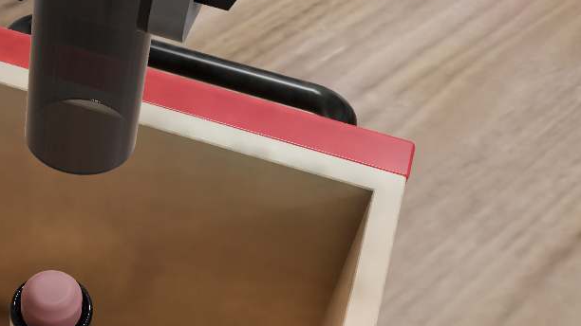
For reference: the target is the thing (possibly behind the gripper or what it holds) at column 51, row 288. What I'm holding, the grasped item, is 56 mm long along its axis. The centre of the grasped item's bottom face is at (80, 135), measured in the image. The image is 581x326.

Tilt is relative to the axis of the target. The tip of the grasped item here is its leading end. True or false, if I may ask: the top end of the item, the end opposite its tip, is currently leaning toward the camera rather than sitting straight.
False
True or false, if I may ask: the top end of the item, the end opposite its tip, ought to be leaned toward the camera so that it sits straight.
True
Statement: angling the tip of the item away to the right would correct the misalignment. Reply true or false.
true
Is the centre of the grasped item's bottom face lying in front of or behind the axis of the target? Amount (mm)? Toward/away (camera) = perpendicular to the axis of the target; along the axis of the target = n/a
8.6 mm behind
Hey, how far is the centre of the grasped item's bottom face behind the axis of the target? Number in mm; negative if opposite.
8.6
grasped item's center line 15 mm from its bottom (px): (87, 67)
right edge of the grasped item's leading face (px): (135, 139)
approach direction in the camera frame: [-0.06, 0.63, 0.78]
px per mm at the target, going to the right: 5.4
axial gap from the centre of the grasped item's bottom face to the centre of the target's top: 34.8 mm
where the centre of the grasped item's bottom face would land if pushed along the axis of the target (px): (74, 250)
